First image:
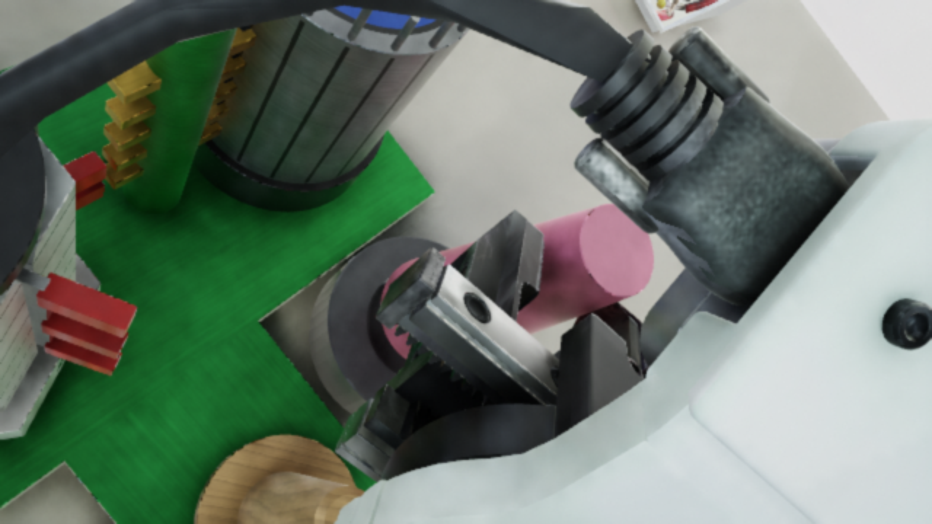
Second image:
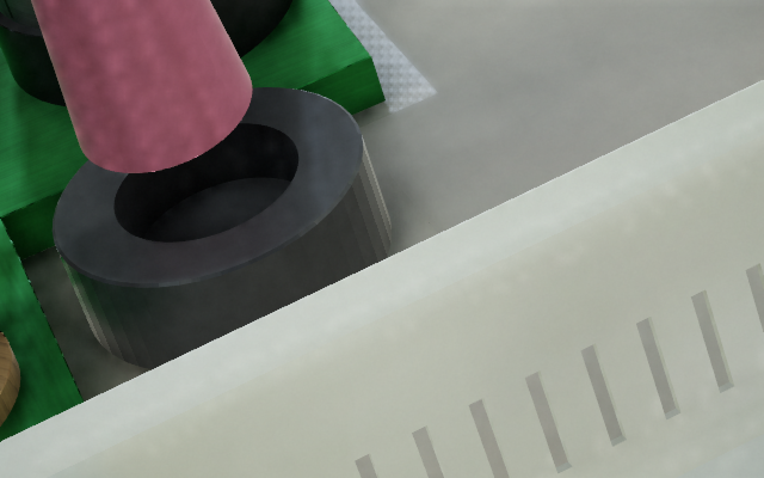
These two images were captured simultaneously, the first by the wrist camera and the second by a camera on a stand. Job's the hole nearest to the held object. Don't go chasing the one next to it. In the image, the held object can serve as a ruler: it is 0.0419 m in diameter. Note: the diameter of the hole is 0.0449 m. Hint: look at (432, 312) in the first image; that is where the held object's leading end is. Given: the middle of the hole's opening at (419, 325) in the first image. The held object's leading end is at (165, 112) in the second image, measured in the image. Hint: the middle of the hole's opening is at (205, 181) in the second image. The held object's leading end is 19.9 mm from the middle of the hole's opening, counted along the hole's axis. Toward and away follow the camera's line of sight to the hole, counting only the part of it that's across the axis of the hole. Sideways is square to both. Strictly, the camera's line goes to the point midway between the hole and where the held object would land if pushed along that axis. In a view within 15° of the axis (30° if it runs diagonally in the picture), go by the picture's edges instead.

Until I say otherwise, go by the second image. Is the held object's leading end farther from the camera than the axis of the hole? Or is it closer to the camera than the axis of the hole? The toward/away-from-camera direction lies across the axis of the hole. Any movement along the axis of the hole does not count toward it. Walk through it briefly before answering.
The second image: leading end at (165, 112), hole at (205, 181)
The first image: leading end at (432, 312), hole at (419, 325)
Let g be the gap along the axis, d the offset away from the second image's camera, and s the offset to the right in the second image
s ≈ -3.0 mm
In the second image it looks 18.1 mm out along the axis: 0.84 g + 0.54 d = 18.1
In the first image it looks -2.2 mm across the axis (down is positive): -0.99 d - 0.11 s = -2.2
Solving: g = 19.9 mm, d = 2.6 mm
Answer: farther
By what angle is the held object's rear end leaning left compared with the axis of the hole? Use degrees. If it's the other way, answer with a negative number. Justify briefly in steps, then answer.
Leading end at (165, 112)
30 mm back along its center line: (121, 10)
If it were straight, that would be at (123, 3)
The difference has a component of 3.9 px left
At about 4.51 px/mm, that's 3.9 / 4.51 = 0.9 mm
Its rear end leans asin(0.9 / 30) = 2° that way, so its leading end points right
Answer: 2
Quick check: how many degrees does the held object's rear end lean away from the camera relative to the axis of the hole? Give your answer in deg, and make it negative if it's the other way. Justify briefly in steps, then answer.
If it were straight, the held object would be seen about 59° from end-on
It's seen about 54° from end-on
Its rear end leans 59 - 54 = 5° closer to the camera, so its leading end points farther from the camera
Answer: -5
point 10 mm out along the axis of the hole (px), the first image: (430, 319)
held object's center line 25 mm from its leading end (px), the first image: (464, 301)
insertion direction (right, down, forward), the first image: [-0.46, 0.30, 0.84]
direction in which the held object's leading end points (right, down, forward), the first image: [-0.49, 0.21, 0.85]
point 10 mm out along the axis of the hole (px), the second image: (192, 146)
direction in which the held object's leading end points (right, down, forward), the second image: [0.27, 0.72, 0.64]
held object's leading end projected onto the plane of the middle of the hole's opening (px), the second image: (191, 180)
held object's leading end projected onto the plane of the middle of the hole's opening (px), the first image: (410, 323)
